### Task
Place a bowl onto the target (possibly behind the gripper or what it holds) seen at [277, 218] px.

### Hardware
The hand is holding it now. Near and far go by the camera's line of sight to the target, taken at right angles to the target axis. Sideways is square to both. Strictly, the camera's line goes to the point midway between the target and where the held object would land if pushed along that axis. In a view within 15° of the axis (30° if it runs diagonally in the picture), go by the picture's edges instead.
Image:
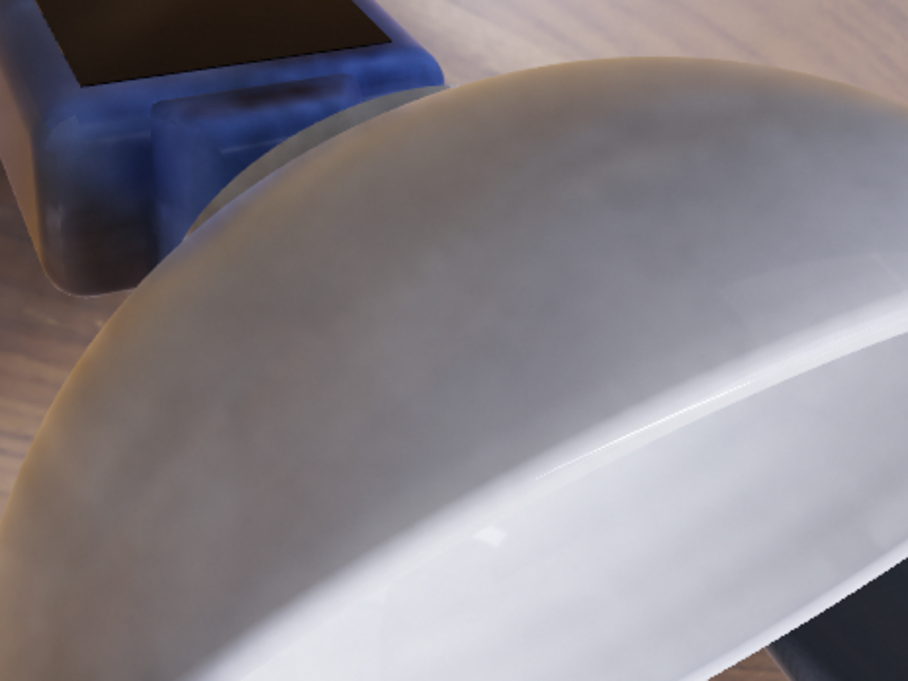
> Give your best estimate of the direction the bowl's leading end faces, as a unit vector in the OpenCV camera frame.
[-0.40, -0.76, 0.52]

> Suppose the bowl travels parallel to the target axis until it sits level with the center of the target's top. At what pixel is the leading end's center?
[326, 186]

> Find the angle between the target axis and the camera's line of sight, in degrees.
38.2

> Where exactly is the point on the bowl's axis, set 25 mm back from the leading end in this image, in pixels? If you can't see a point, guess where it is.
[436, 372]

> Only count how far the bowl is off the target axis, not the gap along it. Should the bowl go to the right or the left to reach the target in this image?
The left

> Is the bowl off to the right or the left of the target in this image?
The right

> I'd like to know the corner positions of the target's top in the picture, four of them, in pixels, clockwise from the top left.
[204, 140], [353, 117], [342, 289], [205, 315]

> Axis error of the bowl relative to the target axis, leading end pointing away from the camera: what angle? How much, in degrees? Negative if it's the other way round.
-21.5

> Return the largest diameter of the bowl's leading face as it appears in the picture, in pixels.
398

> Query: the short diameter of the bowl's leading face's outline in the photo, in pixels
191
